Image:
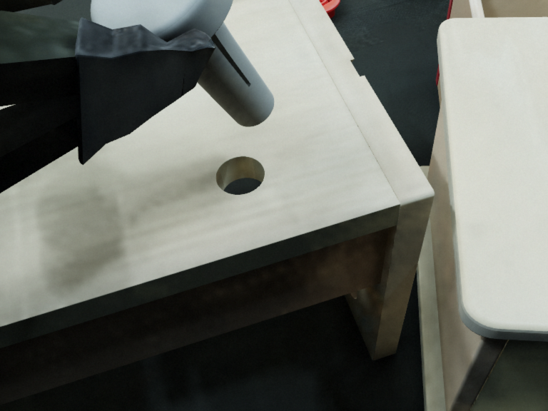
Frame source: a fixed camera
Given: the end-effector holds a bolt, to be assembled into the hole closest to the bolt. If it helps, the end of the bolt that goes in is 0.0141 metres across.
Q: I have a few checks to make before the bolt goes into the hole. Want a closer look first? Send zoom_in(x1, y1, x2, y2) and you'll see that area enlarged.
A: zoom_in(60, 0, 380, 320)
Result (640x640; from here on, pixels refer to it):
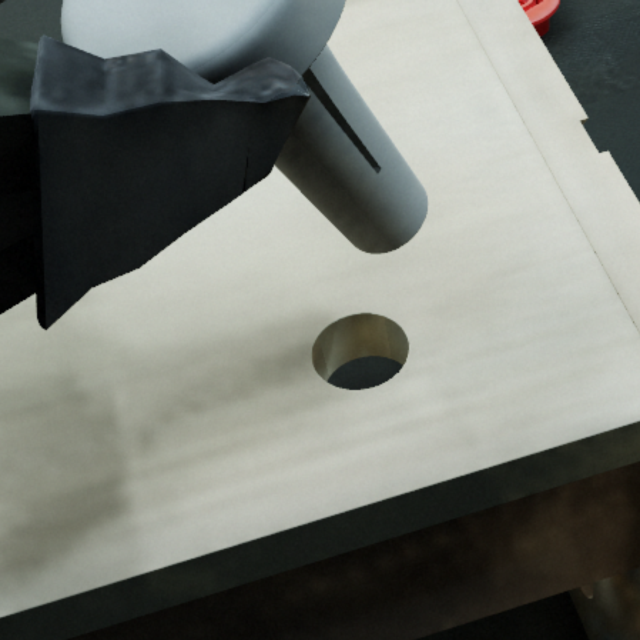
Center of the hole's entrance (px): (360, 350)
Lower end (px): (387, 214)
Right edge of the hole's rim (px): (408, 341)
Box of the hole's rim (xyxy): [311, 313, 408, 389]
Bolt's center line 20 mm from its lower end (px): (325, 140)
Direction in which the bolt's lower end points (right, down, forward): [0.40, 0.37, 0.84]
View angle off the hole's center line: 40°
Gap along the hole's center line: 26.9 mm
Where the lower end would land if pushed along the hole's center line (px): (406, 330)
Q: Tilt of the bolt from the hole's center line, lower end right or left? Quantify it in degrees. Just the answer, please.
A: 20° right
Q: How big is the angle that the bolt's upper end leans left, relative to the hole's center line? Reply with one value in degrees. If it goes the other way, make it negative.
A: 20
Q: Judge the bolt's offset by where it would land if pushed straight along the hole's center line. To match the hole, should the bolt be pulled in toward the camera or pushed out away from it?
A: Pulled in
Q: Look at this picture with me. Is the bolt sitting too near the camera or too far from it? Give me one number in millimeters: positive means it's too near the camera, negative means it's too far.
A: -2.6 mm
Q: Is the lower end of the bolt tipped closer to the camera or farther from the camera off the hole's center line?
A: Farther
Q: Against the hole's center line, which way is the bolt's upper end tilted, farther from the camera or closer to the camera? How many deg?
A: 9° closer
